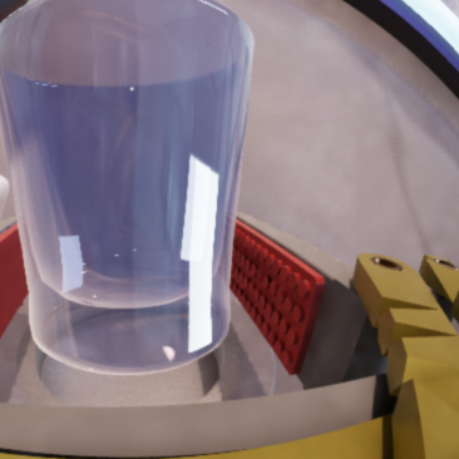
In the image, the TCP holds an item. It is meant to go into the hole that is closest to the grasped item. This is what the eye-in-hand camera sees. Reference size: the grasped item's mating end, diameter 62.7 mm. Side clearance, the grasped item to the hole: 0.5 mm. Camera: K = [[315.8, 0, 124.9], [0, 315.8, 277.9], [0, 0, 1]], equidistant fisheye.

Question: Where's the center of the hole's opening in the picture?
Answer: (129, 342)

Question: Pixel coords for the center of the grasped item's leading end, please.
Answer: (129, 321)

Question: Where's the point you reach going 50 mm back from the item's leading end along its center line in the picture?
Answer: (124, 159)

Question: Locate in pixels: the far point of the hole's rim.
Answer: (128, 290)

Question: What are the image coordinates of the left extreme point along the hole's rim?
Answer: (36, 343)

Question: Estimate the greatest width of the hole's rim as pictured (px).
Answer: 190 px

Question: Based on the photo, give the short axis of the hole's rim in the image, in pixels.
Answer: 133 px

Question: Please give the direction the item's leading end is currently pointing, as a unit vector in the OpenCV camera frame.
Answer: [0.03, 0.95, 0.31]

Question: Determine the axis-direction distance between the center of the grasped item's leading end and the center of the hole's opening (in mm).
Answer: 8 mm

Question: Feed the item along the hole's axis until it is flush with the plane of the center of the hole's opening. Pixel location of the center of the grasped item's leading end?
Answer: (130, 340)

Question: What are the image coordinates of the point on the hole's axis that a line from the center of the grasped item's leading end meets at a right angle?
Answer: (128, 324)

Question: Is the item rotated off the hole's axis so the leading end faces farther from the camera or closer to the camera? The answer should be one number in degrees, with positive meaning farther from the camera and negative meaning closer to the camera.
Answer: -13

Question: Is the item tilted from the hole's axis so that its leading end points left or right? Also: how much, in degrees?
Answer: 0°

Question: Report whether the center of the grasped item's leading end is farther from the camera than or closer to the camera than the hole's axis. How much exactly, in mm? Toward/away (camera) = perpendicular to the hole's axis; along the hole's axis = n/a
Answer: Farther, 1 mm

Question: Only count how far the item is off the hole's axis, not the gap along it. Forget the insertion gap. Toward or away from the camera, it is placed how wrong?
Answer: Too far away from the camera
